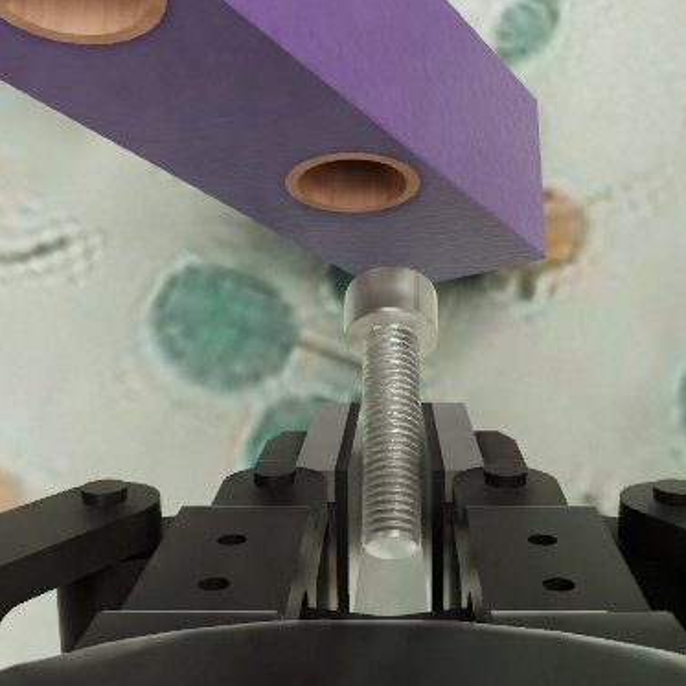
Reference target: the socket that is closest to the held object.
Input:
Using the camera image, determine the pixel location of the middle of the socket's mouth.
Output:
[352, 184]

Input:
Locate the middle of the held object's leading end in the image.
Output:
[390, 294]

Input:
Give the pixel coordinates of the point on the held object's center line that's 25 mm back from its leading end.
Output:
[391, 409]

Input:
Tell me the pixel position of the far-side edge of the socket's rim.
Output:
[353, 207]

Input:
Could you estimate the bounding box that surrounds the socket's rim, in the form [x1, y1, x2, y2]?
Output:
[297, 159, 407, 207]

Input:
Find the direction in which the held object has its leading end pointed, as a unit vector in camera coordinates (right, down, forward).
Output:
[0.00, -0.80, 0.60]

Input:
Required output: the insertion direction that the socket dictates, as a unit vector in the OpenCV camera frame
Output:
[-0.01, -0.96, 0.28]

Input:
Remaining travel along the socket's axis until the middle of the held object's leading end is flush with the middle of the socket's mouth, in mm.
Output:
22.1 mm

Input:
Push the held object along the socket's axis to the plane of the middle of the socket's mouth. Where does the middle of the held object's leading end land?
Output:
[389, 183]

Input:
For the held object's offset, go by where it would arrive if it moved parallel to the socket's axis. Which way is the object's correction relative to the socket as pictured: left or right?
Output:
Left

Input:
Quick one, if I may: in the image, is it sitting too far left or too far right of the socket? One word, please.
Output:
right

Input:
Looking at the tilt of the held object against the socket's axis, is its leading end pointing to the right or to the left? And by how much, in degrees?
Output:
1° right

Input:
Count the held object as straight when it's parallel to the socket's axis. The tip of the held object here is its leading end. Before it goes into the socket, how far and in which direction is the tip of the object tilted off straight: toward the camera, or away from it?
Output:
20° away from the camera

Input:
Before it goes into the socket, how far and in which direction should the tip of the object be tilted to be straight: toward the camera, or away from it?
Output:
20° toward the camera

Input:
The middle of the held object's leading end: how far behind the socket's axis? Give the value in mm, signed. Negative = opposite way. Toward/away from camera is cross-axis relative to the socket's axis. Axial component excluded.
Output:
-0.2

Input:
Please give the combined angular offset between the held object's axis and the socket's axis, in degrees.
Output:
20
